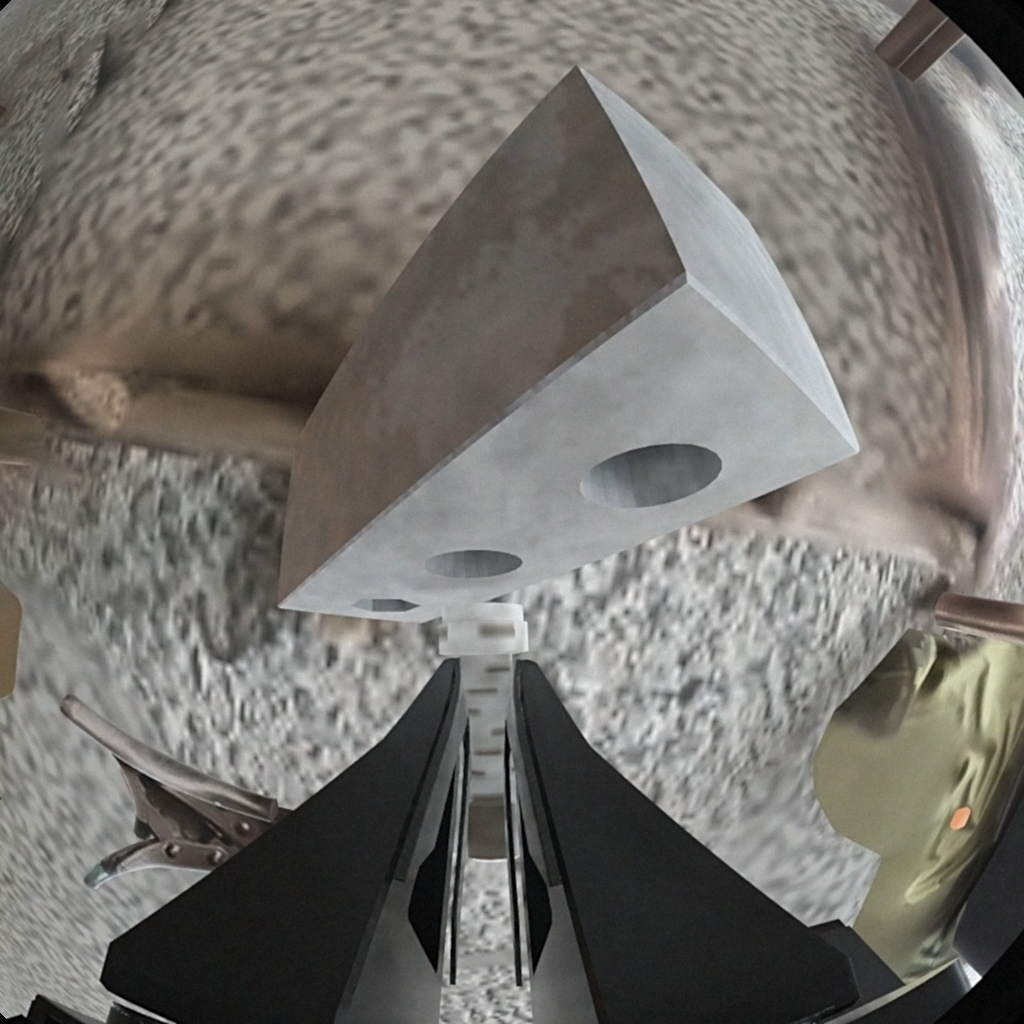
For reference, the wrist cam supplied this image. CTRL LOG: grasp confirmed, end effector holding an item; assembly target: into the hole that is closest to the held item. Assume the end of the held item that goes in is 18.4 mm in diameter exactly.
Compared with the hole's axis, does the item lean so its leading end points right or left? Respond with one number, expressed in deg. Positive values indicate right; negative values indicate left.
0.5
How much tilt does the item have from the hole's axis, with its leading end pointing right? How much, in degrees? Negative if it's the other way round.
0.5
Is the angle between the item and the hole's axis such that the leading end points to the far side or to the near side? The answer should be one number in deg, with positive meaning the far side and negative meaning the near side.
-4.5
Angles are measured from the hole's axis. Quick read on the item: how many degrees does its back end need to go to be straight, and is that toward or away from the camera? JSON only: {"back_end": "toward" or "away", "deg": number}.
{"back_end": "toward", "deg": 4.5}
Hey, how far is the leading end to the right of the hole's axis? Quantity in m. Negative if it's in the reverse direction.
0.0016
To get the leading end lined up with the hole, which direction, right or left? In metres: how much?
0.0016 m left
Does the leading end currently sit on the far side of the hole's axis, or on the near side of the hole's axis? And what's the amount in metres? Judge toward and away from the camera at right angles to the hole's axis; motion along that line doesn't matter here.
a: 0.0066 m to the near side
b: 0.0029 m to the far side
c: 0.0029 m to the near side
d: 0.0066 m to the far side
d
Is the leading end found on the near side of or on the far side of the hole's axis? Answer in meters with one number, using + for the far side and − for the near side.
0.0066
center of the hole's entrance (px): (472, 565)
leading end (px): (482, 605)
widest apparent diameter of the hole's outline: 100 px
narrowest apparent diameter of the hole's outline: 28 px
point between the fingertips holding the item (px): (485, 685)
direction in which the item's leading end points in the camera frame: [-0.05, -0.95, 0.31]
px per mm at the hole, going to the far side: 1.4
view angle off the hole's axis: 73.8°
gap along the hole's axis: 0.0071 m
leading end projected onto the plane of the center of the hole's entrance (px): (480, 573)
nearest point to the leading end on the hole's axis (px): (474, 599)
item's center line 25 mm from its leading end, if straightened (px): (488, 724)
